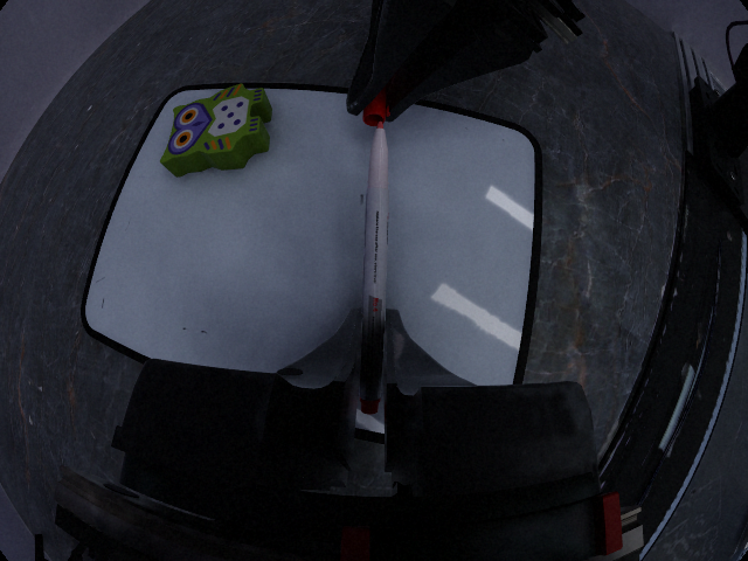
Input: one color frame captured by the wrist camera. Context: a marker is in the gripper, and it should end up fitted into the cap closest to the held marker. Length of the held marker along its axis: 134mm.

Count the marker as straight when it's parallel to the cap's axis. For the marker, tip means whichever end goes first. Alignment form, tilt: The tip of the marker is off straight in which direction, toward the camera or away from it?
The tip is off straight by 14° toward the camera.

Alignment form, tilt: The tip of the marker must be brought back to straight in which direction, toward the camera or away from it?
The tip must be brought back 14° away from the camera.

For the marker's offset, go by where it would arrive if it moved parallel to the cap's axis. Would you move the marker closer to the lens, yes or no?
No

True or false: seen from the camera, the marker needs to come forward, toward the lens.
False

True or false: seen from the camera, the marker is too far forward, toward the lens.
True

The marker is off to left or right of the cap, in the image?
Right
